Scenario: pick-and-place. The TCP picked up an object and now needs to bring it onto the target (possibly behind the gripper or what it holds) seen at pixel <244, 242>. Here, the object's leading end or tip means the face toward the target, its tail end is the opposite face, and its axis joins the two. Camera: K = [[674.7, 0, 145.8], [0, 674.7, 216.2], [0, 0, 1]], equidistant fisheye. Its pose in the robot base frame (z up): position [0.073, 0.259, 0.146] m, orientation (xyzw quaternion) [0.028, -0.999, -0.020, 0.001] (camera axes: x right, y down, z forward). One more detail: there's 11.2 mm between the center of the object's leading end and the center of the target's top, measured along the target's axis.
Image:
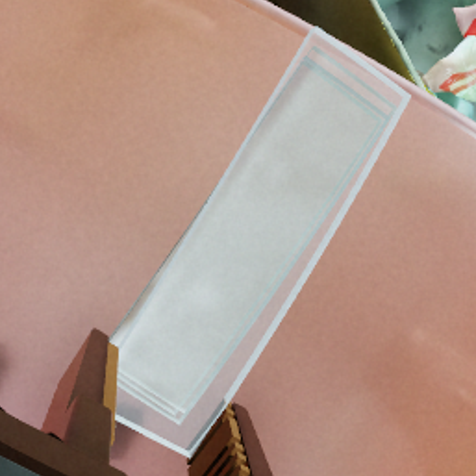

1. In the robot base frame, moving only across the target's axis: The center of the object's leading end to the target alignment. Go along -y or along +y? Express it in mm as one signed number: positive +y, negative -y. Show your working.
Move right ≈ 0.1 mm, along [-1.00, -0.06, 0.00]
Move toward the bottom of the picture ≈ 0.3 mm, along [-0.06, 1.00, 0.00]
y: 0.1 × -0.06 + 0.3 × 1.0 = 0.3 mm
=> 0.3
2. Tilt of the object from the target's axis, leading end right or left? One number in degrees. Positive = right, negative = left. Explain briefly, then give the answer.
Leading end at (252, 244)
10 mm back along its center line: (265, 251)
If it were straight, that would be at (259, 248)
The difference has a component of 5.2 px right
At about 4.85 px/mm, that's 5.2 / 4.85 = 1.1 mm
Its tail end leans asin(1.1 / 10) = 6° that way, so its leading end points left
=> -6
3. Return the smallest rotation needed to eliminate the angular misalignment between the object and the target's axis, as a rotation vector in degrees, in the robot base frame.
[2, 6, 0]
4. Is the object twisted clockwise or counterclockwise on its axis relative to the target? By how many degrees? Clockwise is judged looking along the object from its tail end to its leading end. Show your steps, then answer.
Across its leading end, its midline runs from (138, 425) to (358, 63)
Matched to the target, that would run from (128, 420) to (366, 70)
So it's rolled about 3° counterclockwise
=> counterclockwise, 3 degrees
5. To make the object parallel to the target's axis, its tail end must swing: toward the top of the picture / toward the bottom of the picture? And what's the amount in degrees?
up, 3 degrees
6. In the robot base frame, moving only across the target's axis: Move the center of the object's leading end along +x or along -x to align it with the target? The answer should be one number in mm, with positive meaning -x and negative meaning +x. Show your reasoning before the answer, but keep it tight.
Move right ≈ 0.1 mm, along [-1.00, -0.06, 0.00]
Move toward the bottom of the picture ≈ 0.3 mm, along [-0.06, 1.00, 0.00]
x: 0.1 × -1.0 + 0.3 × -0.06 = -0.1 mm
=> 0.1
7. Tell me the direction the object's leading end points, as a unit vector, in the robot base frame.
[0.11, -0.04, -0.99]
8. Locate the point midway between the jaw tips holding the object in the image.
(154, 398)
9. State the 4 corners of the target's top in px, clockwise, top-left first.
(305, 53), (392, 117), (179, 427), (88, 368)
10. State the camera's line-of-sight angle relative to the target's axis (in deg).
10 degrees
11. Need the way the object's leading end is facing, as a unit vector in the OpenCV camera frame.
[-0.11, -0.09, 0.99]
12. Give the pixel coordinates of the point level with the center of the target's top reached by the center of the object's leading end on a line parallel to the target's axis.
(244, 241)
